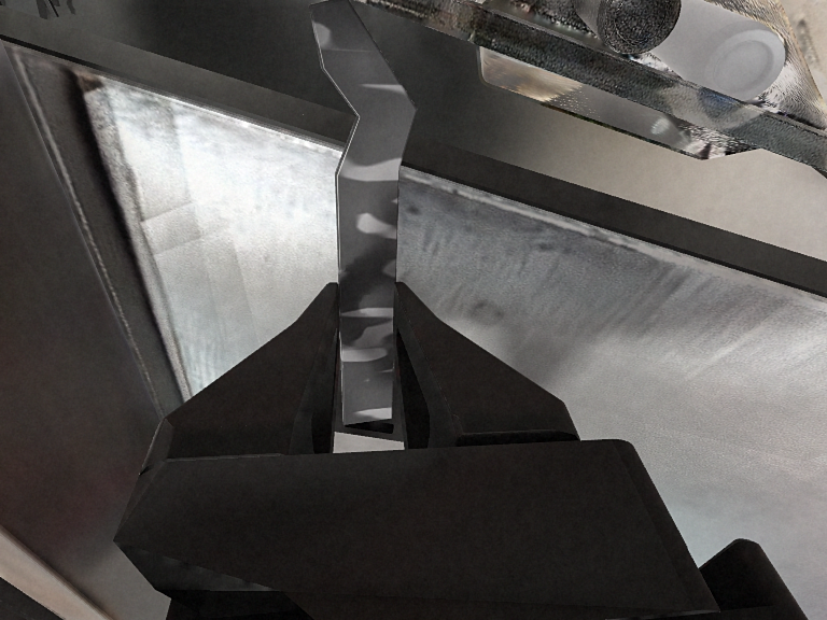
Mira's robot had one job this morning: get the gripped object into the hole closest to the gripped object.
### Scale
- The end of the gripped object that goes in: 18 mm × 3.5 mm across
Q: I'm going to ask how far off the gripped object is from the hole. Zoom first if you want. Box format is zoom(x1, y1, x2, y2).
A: zoom(270, 280, 460, 470)
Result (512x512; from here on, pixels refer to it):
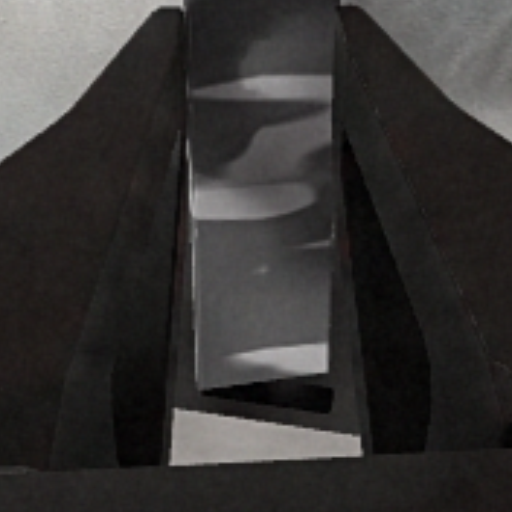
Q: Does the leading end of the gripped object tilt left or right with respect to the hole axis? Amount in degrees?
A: right, 1°
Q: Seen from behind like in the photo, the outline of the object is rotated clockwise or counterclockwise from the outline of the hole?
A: counterclockwise
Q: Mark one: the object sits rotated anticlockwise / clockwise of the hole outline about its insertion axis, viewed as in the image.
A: anticlockwise
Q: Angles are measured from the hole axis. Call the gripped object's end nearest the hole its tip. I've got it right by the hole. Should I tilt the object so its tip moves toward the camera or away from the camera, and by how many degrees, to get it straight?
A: Tip away from the camera, 10°
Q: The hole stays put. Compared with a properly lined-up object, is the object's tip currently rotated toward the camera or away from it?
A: The tip is rotated 10° toward the camera.
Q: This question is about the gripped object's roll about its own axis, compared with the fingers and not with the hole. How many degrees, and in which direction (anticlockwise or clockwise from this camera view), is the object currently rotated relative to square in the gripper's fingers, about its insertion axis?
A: 7°, anticlockwise
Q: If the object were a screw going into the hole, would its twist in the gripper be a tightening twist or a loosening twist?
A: It would be a loosening twist of 7 degrees.
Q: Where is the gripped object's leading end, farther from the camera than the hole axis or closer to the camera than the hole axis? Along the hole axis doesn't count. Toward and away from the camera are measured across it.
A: farther
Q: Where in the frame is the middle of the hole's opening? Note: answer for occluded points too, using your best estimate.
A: [265, 391]
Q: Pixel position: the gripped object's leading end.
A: [262, 374]
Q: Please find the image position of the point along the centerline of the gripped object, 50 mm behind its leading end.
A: [262, 64]
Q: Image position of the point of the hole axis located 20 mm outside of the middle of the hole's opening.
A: [267, 302]
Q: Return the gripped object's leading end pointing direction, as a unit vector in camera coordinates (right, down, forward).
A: [-0.05, 0.85, 0.53]
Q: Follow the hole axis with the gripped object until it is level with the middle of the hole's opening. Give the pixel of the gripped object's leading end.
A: [262, 380]
